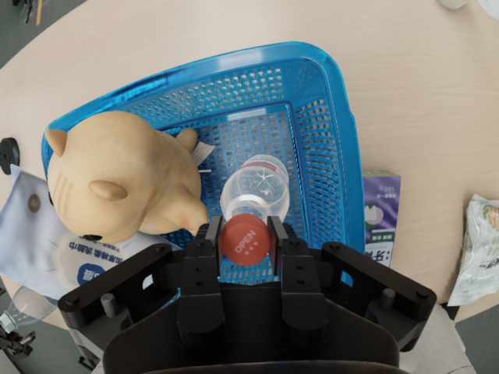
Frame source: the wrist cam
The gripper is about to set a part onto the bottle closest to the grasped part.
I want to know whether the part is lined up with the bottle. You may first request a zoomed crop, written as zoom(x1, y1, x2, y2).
zoom(200, 170, 300, 270)
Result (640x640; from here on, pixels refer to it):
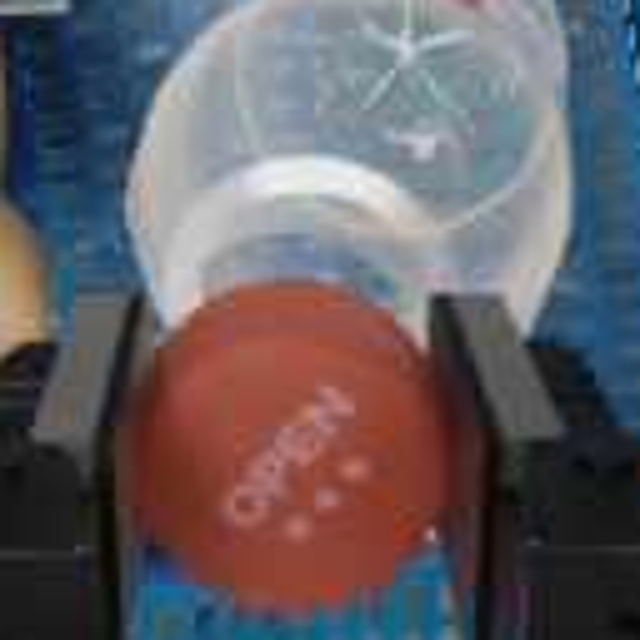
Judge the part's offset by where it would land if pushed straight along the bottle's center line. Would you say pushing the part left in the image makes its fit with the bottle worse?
No
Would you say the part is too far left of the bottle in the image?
No
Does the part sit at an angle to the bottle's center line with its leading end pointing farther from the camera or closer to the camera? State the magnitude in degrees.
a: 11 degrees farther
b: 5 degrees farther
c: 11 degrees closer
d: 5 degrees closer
b
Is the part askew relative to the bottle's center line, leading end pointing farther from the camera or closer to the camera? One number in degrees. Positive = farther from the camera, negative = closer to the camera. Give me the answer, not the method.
+5
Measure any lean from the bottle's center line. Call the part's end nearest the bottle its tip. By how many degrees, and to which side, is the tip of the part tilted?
8° to the left
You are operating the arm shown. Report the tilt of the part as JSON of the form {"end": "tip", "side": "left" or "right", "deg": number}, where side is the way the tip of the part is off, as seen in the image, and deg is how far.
{"end": "tip", "side": "left", "deg": 8}
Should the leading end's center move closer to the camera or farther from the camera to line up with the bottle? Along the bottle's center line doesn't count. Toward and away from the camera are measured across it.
Closer
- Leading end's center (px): (290, 416)
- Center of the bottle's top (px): (310, 301)
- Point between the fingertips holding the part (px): (290, 411)
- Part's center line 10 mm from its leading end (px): (292, 458)
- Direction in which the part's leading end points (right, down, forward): [-0.03, -0.20, 0.98]
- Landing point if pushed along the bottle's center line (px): (314, 349)
